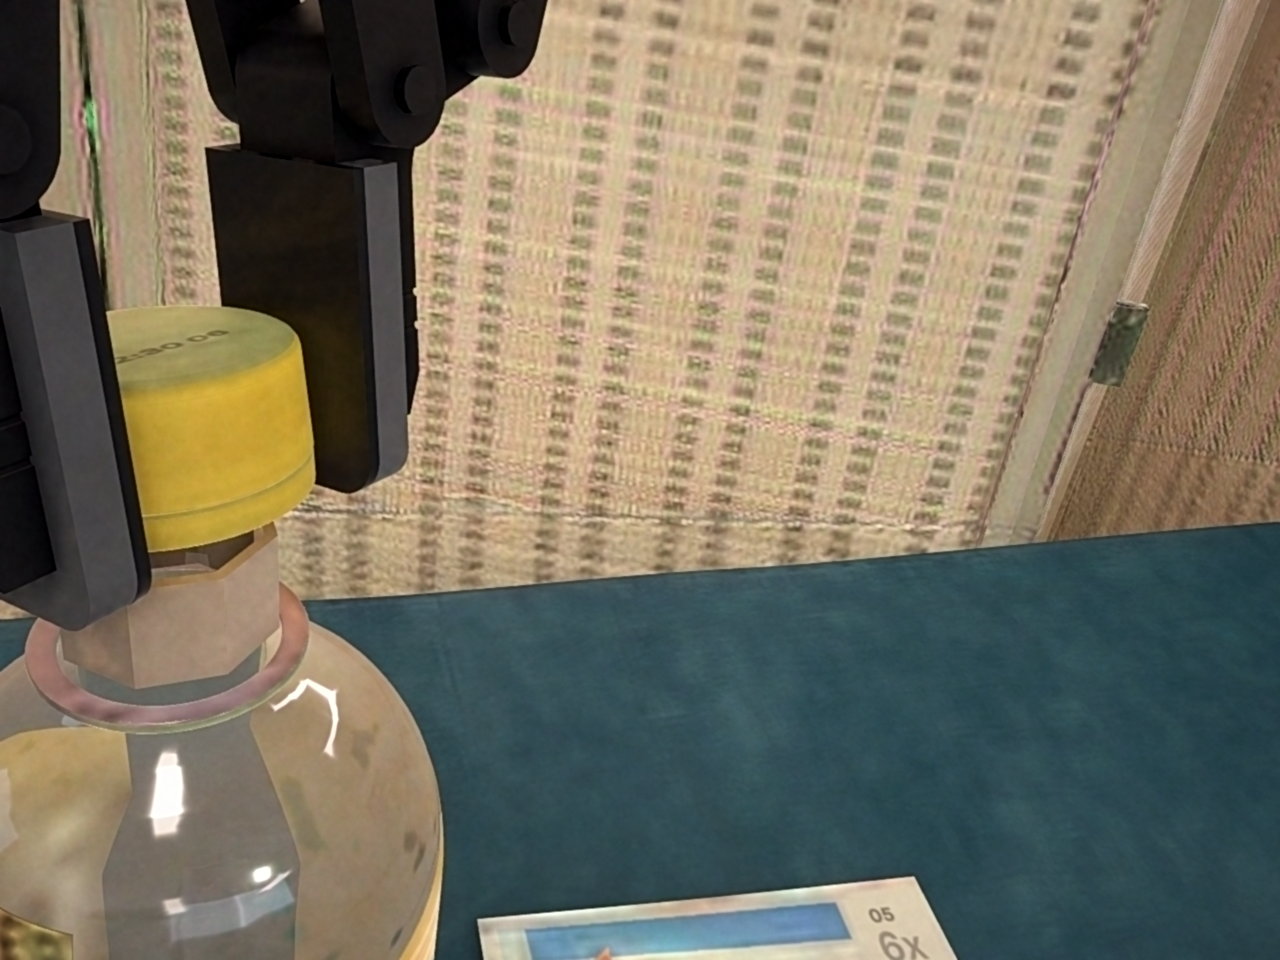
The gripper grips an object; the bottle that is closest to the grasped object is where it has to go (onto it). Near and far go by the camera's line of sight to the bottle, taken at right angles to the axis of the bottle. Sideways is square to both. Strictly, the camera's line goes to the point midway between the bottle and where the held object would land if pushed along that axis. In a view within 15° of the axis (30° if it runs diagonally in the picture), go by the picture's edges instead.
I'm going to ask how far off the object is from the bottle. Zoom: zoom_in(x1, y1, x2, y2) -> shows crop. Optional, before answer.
zoom_in(0, 230, 530, 760)
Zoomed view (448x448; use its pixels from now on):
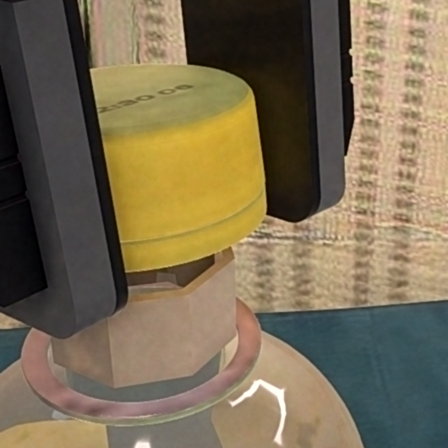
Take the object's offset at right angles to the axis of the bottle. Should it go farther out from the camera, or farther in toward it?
Farther out from the camera, 1 mm.
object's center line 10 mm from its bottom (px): (135, 148)
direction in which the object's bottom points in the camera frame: [-0.02, 0.91, 0.40]
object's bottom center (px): (147, 220)
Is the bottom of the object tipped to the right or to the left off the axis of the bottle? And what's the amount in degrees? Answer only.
4° right
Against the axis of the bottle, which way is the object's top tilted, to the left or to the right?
left
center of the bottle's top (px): (138, 248)
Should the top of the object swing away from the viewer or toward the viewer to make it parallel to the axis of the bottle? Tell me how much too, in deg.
9° toward
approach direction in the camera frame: [-0.14, 0.85, 0.51]
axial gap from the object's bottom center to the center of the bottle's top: 5 mm
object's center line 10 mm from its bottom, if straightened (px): (142, 153)
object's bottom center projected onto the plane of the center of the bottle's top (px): (149, 254)
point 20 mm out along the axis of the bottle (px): (128, 114)
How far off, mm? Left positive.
-1 mm
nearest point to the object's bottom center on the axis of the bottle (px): (136, 215)
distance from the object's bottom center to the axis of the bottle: 2 mm
